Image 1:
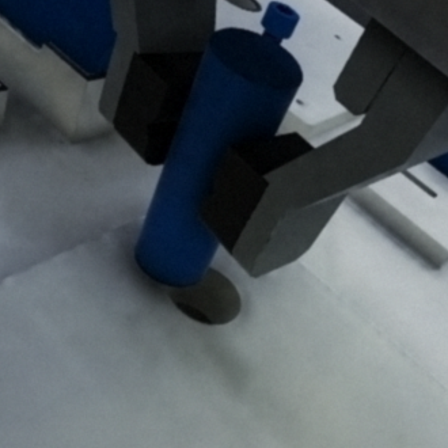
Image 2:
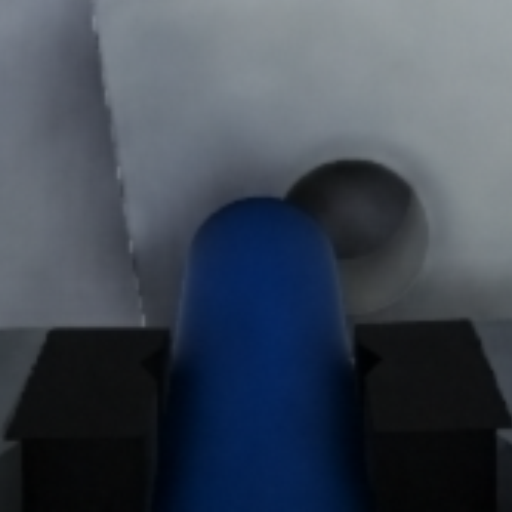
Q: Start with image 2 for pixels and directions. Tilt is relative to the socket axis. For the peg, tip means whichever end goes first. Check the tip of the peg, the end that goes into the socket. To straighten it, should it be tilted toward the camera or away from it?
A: Away from it
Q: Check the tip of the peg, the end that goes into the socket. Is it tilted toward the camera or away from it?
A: Toward the camera
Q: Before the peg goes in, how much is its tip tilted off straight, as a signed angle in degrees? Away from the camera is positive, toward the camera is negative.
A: -4°
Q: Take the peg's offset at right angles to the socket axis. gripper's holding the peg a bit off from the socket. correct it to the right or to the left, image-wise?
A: to the right
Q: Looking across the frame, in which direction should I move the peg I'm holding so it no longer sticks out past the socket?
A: To the right.
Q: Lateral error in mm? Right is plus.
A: -10.0 mm
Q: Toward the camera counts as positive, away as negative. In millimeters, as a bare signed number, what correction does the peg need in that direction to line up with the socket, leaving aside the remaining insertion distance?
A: 1.7
